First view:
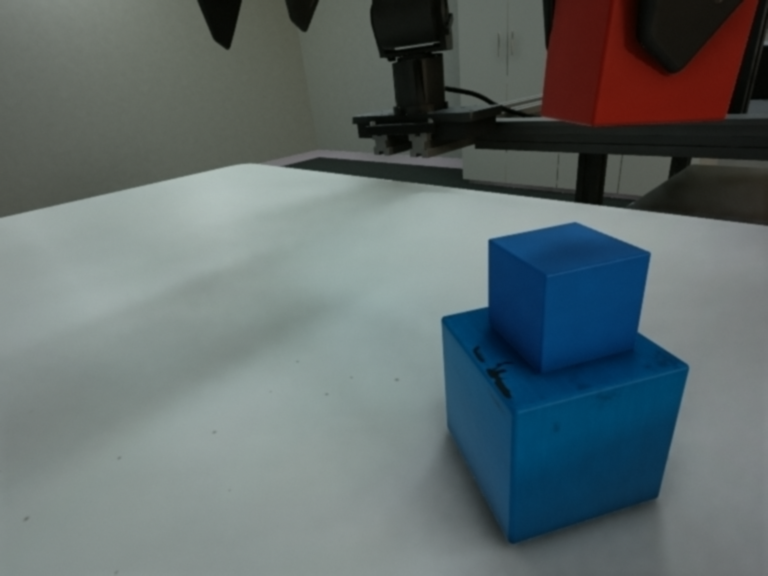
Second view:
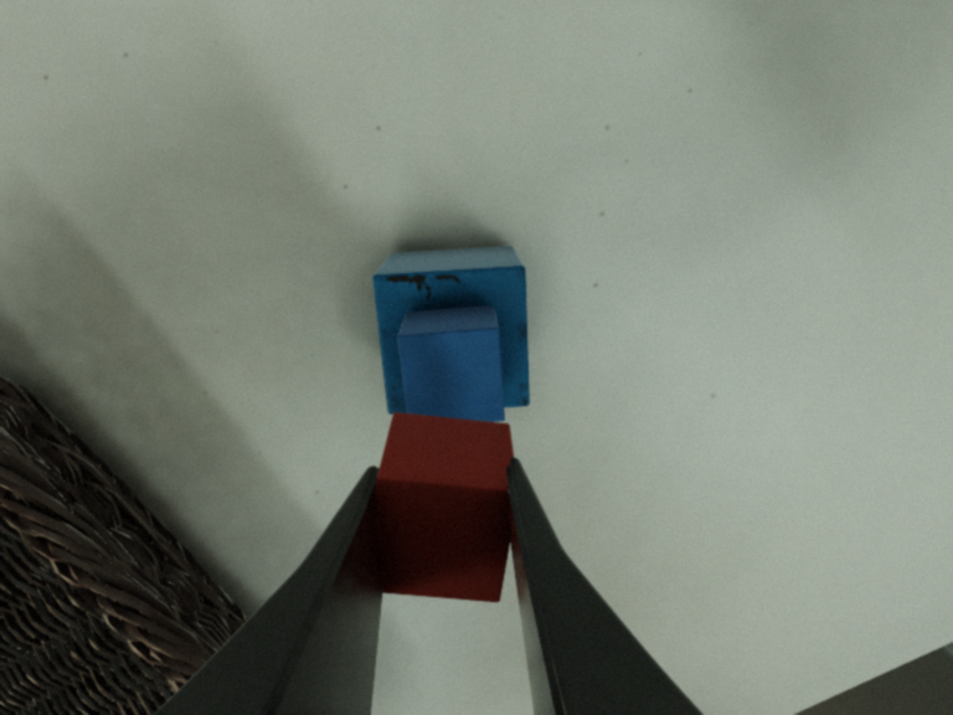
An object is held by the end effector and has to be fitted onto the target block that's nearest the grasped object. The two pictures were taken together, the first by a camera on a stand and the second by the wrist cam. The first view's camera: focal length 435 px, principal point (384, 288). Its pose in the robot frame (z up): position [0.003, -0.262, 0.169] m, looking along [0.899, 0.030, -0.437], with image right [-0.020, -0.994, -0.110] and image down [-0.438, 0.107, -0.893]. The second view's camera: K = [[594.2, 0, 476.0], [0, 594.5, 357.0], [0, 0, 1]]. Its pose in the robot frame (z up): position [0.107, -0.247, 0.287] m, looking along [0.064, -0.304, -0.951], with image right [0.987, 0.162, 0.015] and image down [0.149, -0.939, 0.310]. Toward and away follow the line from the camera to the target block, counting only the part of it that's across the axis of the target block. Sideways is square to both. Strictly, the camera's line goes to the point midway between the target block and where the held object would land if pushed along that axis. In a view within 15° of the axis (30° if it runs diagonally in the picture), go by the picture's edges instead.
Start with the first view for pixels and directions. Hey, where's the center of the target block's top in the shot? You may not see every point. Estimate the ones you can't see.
(562, 244)

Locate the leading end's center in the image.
(621, 118)

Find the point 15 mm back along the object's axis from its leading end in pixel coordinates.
(635, 47)

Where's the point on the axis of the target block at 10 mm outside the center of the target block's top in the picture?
(565, 207)

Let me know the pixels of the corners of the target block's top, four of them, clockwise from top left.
(486, 238), (576, 219), (653, 251), (545, 276)

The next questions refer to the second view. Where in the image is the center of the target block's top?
(452, 380)

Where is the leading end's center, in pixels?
(446, 467)

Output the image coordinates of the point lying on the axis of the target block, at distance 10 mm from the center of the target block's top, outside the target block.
(451, 392)

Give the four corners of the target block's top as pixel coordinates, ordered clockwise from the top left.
(396, 335), (499, 327), (505, 422), (407, 430)

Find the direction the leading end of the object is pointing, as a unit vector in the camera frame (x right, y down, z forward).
[-0.01, -0.38, 0.93]

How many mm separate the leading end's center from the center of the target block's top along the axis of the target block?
30.2 mm

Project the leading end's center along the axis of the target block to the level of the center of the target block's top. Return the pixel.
(449, 418)

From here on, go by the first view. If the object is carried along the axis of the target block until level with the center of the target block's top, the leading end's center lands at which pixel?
(607, 237)

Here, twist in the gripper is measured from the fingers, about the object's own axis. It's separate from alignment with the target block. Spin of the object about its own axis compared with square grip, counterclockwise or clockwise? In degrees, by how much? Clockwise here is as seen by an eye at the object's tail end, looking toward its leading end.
Clockwise, 10.5°

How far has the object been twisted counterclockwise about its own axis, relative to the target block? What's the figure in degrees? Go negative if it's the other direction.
-11.2

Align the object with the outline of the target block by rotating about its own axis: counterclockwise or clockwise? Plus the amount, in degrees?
Counterclockwise, 11.2°

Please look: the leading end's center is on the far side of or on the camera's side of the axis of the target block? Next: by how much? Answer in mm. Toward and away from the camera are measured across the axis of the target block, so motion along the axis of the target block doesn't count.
Far side, 6.1 mm

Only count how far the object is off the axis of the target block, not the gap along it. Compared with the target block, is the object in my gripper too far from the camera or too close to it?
It's too far from the camera.

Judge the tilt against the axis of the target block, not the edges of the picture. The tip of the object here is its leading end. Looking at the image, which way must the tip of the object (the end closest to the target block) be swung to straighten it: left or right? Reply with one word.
right

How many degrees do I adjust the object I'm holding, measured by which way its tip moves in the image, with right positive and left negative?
3.5°

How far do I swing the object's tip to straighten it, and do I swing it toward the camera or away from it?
2.2°, away from the camera

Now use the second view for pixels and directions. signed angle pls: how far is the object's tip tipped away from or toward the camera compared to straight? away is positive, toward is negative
-4.1°

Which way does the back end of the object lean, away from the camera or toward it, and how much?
Away from the camera, 4.1 degrees.
